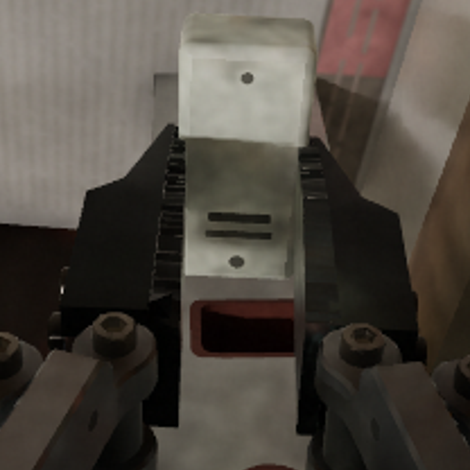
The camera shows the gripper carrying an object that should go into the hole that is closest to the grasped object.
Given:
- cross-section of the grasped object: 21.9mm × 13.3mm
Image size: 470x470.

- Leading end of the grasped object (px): (236, 259)
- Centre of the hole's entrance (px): (256, 327)
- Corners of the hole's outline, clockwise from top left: (200, 304), (307, 303), (315, 352), (201, 353)
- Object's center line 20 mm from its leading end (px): (241, 172)
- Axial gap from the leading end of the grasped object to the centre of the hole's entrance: 2.4 cm
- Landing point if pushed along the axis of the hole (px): (232, 346)
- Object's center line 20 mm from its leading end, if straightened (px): (240, 173)
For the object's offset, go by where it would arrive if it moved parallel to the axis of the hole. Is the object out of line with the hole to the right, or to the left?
left
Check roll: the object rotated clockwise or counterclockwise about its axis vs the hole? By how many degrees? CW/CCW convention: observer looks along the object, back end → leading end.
4 deg clockwise
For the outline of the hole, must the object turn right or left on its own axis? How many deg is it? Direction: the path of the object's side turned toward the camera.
4 deg right
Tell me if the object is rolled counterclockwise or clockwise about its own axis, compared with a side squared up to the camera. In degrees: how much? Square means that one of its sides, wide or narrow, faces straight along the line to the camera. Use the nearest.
1 deg counterclockwise
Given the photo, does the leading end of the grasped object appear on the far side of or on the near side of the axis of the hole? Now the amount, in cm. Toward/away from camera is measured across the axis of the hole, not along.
0.6 cm to the near side
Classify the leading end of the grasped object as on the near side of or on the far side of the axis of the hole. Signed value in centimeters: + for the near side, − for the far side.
0.6
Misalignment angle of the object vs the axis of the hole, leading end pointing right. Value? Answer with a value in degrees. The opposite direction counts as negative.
0
